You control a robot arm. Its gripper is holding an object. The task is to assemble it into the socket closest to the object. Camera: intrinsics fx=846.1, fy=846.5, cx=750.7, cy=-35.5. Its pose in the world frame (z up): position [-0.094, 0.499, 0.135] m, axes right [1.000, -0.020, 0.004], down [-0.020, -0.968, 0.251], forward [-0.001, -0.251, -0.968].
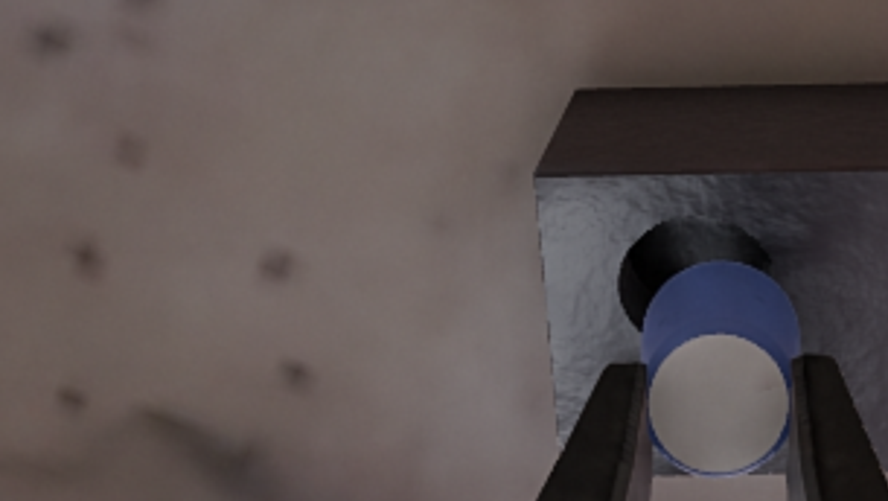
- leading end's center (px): [720, 337]
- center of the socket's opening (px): [696, 286]
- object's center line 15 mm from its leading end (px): [718, 401]
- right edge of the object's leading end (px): [799, 342]
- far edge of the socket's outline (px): [692, 354]
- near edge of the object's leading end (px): [726, 259]
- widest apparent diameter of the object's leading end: 158 px
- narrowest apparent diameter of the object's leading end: 155 px
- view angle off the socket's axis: 35°
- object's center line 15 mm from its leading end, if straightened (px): [716, 431]
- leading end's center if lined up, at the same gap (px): [693, 322]
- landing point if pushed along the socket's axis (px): [722, 301]
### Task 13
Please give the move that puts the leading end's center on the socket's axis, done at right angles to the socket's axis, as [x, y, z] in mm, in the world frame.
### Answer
[-3.3, 2.4, 0.0]
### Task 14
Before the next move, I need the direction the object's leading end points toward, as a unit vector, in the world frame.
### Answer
[-0.02, -0.23, -0.97]
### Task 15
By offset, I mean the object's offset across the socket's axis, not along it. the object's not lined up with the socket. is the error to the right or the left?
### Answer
to the right
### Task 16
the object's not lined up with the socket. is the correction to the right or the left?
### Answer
to the left
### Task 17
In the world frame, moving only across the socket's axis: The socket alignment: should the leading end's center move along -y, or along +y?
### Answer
+y
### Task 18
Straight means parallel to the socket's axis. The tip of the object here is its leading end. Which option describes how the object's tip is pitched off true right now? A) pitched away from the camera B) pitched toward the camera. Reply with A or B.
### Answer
A
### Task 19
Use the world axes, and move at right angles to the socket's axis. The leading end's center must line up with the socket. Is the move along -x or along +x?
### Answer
-x
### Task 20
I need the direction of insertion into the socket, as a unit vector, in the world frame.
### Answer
[0.00, 0.00, -1.00]
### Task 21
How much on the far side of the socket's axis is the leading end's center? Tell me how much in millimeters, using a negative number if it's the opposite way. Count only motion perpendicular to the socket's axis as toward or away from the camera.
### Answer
2.0
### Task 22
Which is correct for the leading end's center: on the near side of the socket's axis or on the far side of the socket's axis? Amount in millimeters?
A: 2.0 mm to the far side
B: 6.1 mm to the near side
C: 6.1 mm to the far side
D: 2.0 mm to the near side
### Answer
A
